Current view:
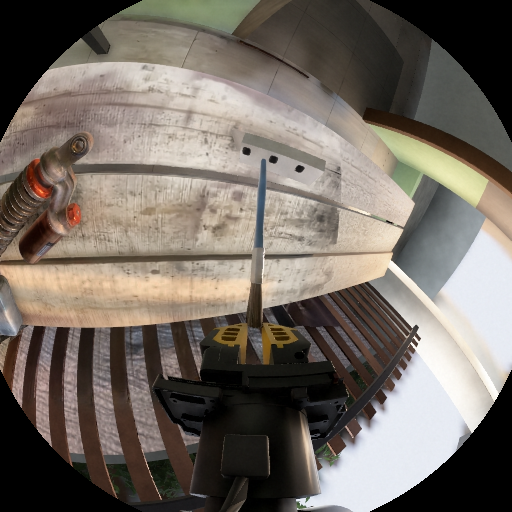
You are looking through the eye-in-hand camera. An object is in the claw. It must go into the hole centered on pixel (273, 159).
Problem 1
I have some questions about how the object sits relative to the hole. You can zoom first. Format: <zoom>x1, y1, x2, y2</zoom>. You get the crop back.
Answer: <zoom>210, 100, 310, 200</zoom>
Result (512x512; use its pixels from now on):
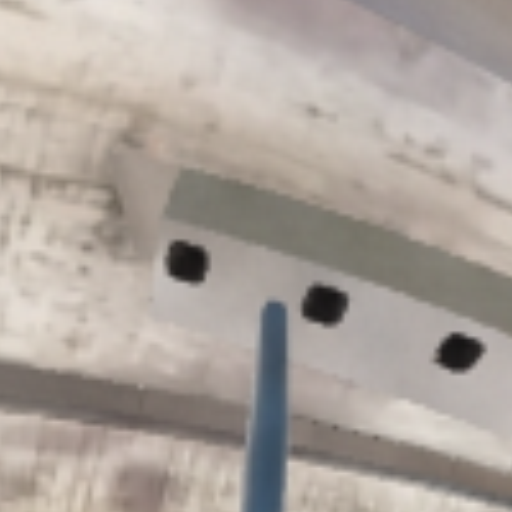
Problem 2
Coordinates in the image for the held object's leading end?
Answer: (274, 301)
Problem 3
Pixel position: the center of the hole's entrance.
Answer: (324, 305)
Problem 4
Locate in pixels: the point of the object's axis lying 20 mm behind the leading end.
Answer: (270, 377)
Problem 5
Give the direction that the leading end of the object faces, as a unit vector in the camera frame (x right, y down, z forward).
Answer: [0.06, -0.99, 0.10]
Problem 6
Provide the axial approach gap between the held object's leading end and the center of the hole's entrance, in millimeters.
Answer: 10.0
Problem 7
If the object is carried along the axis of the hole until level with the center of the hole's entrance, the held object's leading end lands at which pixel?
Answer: (286, 267)
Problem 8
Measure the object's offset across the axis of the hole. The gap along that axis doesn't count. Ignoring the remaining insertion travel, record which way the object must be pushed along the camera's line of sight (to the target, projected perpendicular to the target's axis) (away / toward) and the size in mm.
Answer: Away, 10.1 mm
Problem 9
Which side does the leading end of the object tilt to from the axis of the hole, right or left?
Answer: left
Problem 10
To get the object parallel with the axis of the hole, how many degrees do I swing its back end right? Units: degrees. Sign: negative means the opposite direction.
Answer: -12
